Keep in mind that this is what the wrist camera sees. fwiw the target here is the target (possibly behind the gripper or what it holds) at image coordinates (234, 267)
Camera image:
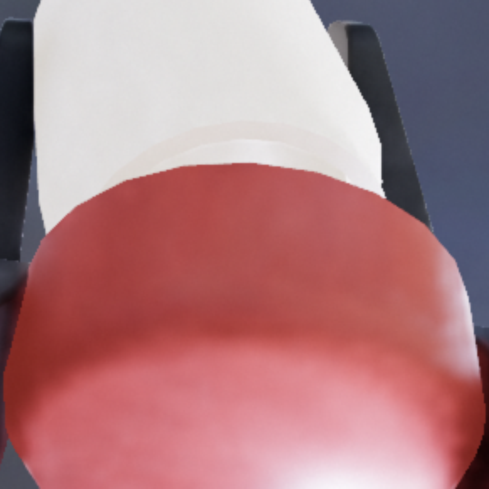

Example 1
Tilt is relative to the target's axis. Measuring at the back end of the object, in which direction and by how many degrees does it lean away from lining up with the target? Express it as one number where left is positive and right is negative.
+14°
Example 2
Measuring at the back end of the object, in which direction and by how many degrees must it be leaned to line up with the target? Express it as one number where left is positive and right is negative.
-14°
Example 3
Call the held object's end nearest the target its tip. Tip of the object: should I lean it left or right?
Left.
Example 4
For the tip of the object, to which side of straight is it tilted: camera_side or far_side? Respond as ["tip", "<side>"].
["tip", "camera_side"]
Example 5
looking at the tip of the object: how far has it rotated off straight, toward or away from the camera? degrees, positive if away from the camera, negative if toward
-10°
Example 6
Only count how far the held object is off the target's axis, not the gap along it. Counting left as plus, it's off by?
0.7 mm
